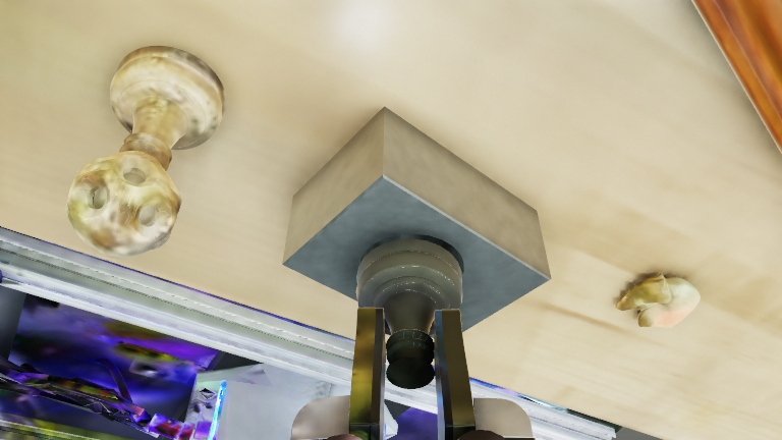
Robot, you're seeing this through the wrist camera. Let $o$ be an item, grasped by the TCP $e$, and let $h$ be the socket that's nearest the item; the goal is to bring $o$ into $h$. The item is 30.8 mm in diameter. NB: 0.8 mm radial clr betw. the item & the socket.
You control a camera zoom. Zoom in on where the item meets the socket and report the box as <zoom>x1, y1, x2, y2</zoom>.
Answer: <zoom>270, 100, 610, 440</zoom>
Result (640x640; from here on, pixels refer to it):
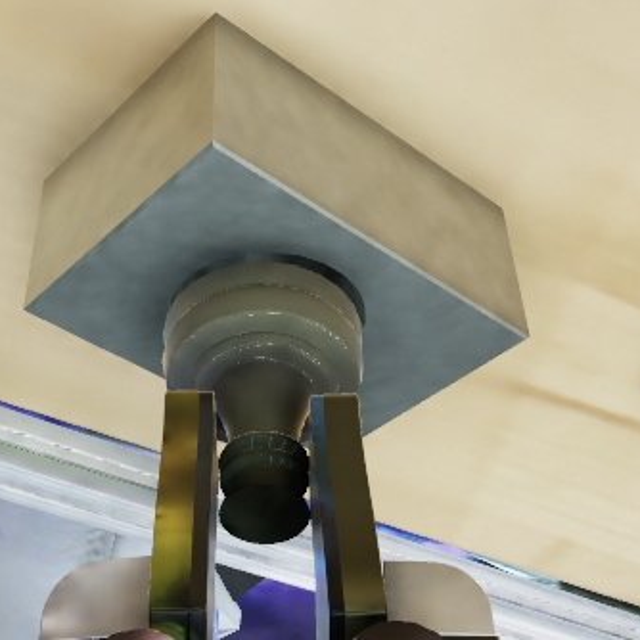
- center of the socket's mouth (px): [265, 319]
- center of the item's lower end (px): [262, 337]
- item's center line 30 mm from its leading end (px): [264, 489]
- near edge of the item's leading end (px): [260, 261]
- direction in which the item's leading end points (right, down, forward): [0.01, -0.61, 0.79]
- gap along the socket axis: 7.4 mm
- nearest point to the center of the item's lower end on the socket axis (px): [266, 355]
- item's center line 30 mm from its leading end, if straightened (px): [265, 508]

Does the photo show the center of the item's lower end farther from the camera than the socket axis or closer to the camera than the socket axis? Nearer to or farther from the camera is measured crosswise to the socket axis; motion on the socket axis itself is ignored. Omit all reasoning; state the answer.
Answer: closer

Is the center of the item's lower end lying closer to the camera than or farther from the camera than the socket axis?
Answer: closer

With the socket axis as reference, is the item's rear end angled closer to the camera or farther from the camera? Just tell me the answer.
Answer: closer

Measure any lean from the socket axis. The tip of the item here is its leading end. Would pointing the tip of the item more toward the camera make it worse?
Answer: No
